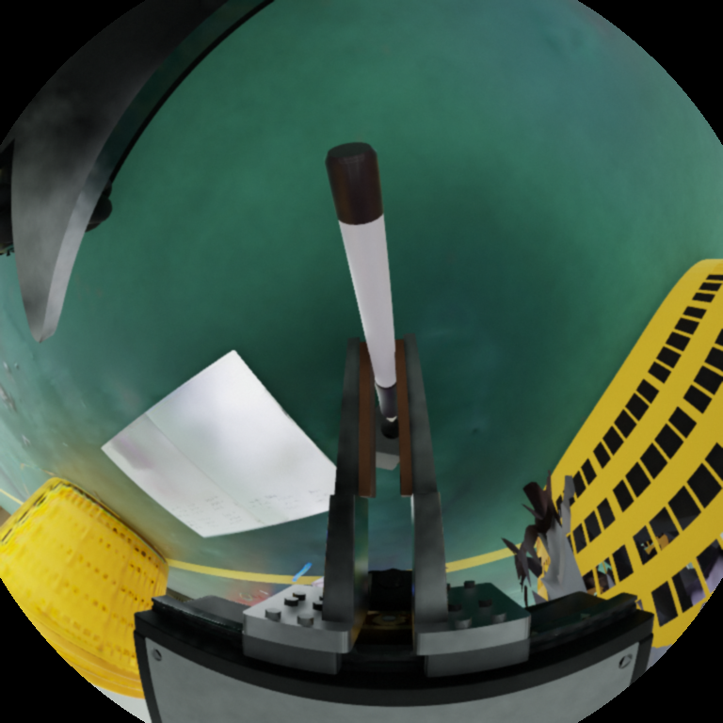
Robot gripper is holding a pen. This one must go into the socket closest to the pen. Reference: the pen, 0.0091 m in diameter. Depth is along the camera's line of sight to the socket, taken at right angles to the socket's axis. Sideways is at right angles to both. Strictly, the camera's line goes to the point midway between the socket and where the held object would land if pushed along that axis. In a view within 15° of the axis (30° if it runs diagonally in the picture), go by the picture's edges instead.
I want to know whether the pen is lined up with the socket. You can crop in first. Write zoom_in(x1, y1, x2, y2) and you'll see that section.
zoom_in(360, 380, 460, 480)
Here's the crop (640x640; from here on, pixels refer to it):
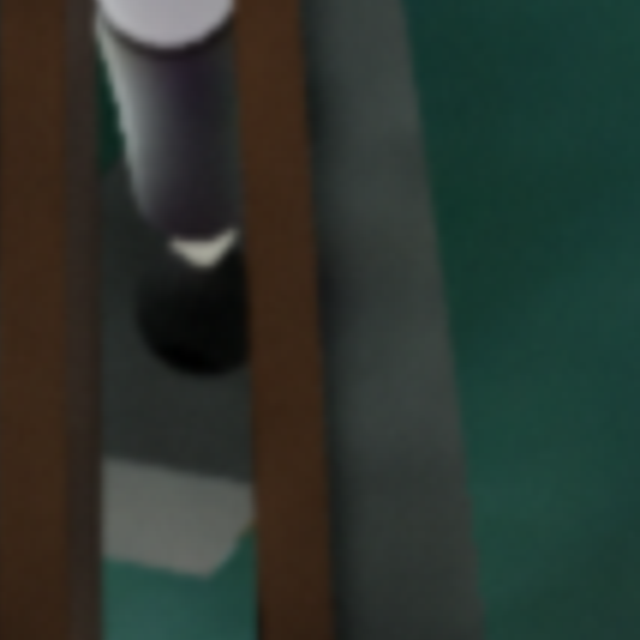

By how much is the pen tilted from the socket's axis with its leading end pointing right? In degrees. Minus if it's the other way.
7

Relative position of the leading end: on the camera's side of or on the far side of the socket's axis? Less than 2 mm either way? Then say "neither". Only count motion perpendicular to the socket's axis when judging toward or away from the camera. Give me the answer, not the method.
Far side

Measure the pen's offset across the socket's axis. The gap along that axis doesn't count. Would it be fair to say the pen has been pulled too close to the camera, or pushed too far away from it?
pushed

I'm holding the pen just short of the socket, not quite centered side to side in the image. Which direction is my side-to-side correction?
Rightward.

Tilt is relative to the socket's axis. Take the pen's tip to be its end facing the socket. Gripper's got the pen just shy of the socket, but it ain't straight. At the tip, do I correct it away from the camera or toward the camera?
Toward

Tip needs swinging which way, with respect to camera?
Toward the camera.

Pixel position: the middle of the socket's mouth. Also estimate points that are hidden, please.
(204, 307)

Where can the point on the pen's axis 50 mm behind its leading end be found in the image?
(174, 34)

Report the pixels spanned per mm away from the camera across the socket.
11.1

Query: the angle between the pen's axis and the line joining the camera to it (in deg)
16°

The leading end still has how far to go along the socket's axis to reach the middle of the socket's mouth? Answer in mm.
1.1 mm

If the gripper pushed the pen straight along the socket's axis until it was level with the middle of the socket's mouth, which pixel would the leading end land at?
(204, 266)

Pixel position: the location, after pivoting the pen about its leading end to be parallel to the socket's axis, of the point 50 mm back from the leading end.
(286, 13)
